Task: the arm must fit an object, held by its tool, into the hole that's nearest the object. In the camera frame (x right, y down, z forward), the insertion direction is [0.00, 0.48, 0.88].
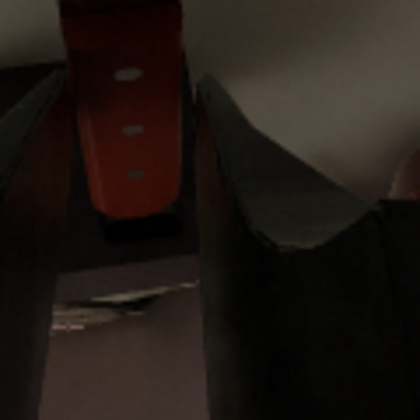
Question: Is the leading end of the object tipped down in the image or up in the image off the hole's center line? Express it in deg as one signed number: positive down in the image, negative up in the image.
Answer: 1
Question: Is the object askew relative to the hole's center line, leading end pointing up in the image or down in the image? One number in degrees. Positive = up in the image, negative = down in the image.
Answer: -1
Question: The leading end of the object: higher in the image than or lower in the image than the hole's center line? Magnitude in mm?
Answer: 3 mm higher
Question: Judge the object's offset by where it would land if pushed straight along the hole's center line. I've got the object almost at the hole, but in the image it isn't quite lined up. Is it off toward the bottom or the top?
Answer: top
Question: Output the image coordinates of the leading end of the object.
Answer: (135, 194)
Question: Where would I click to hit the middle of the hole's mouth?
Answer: (142, 213)
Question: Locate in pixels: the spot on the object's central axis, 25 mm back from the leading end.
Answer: (133, 168)
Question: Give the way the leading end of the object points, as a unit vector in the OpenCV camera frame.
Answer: [-0.01, 0.49, 0.87]
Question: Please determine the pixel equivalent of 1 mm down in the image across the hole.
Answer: 3.0
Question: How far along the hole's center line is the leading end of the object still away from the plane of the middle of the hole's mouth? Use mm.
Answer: Unclear when looking along the axis: roughly 0 to 25 mm. A side view would settle it.
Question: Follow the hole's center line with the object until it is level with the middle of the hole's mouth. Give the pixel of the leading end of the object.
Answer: (136, 205)
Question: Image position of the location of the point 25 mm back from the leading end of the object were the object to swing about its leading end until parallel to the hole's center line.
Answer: (132, 169)
